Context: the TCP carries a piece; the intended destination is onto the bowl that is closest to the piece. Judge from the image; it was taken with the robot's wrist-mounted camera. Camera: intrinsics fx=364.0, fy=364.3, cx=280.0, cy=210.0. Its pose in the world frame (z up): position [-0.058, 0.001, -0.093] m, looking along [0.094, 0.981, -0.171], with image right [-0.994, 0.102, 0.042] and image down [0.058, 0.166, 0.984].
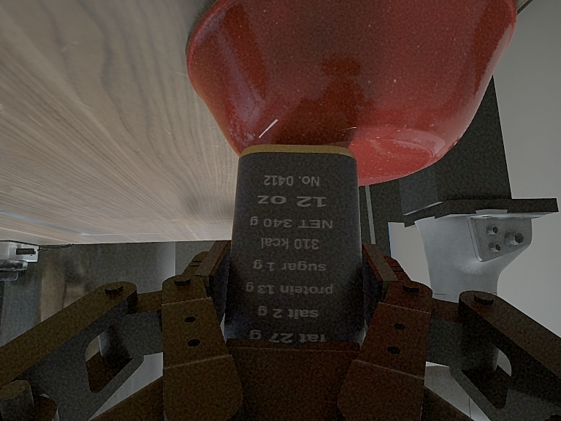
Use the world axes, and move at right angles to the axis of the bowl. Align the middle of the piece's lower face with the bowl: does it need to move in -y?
No
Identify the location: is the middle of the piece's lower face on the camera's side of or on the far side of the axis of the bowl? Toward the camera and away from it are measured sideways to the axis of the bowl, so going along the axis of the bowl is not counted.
Camera's side
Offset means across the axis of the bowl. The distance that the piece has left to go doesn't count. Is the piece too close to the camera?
Yes.
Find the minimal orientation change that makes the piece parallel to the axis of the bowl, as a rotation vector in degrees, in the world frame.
[-3, -4, 0]
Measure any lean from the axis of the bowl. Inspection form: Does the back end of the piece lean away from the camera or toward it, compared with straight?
The back end leans 3° toward the camera.
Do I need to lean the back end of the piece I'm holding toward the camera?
No.
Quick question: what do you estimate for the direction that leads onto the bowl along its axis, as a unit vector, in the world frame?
[0.00, 0.00, -1.00]
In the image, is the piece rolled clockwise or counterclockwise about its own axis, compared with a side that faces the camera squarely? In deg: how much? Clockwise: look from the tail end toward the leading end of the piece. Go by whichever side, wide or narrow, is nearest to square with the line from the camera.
Clockwise, 1 deg
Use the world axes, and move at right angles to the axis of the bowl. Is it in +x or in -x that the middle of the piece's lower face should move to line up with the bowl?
-x
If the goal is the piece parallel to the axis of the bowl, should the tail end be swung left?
No
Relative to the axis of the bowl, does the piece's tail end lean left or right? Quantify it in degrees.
Left, 4 deg
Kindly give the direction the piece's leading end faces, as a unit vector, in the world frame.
[-0.07, 0.06, -1.00]
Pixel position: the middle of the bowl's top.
[346, 168]
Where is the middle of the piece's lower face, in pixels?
[295, 180]
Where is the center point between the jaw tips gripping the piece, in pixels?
[294, 267]
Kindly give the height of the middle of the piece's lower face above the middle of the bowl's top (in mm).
7.9 mm
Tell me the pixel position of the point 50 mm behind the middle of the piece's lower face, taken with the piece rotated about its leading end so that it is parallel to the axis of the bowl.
[301, 284]
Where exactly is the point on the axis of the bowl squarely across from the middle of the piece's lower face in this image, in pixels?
[347, 183]
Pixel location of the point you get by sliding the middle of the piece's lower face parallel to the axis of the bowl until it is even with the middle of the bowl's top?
[295, 165]
